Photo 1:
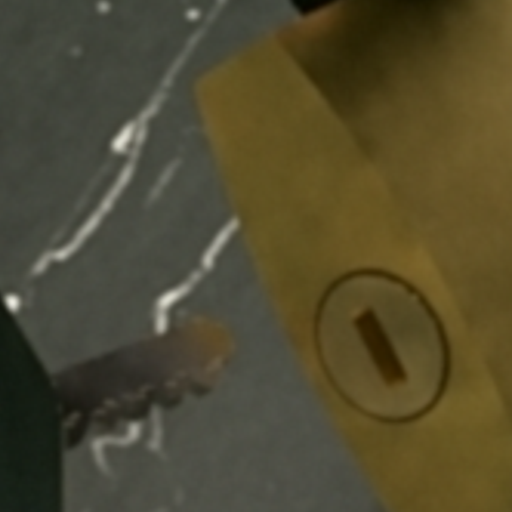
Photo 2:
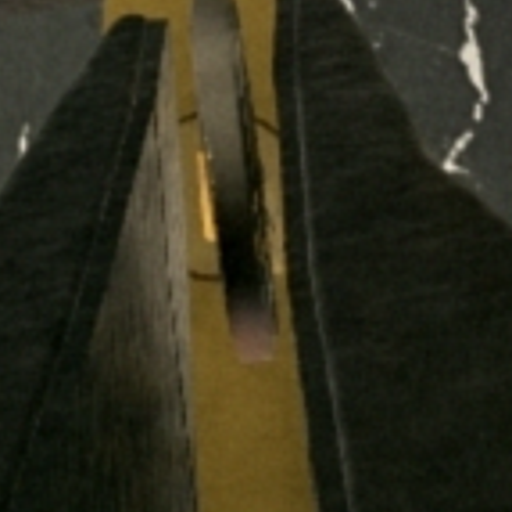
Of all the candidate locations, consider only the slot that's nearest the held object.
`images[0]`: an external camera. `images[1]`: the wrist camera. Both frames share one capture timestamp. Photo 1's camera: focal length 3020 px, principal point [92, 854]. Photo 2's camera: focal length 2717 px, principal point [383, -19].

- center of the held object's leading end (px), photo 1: [223, 338]
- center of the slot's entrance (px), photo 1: [379, 347]
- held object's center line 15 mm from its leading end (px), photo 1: [84, 394]
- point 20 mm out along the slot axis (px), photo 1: [220, 447]
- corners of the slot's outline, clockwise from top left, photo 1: [348, 316], [370, 304], [411, 379], [389, 390]
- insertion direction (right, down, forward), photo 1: [0.61, -0.46, 0.64]
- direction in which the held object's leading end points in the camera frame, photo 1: [0.66, -0.37, 0.65]
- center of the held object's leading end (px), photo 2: [267, 245]
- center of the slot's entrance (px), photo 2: [218, 194]
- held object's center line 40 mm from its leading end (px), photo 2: [226, 156]
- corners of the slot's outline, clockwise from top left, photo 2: [195, 151], [230, 146], [240, 237], [205, 241]
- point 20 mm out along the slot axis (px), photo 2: [192, 118]
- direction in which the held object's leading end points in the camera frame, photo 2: [0.01, 0.20, 0.98]
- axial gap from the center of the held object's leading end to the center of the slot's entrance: 10.8 mm
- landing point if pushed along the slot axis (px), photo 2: [277, 279]
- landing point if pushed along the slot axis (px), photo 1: [308, 288]

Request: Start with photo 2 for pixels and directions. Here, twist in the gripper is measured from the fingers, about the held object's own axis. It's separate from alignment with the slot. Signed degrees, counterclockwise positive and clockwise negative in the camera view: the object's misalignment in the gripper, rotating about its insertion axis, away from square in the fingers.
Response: 5°

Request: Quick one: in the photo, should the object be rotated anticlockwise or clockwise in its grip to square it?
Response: It should be rotated clockwise in its grip.

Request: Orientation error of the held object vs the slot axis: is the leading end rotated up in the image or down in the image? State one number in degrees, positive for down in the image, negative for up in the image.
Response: -6

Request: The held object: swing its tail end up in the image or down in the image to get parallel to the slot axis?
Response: up

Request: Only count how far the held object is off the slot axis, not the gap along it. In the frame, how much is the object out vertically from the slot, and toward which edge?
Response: 5.8 mm, toward the bottom edge
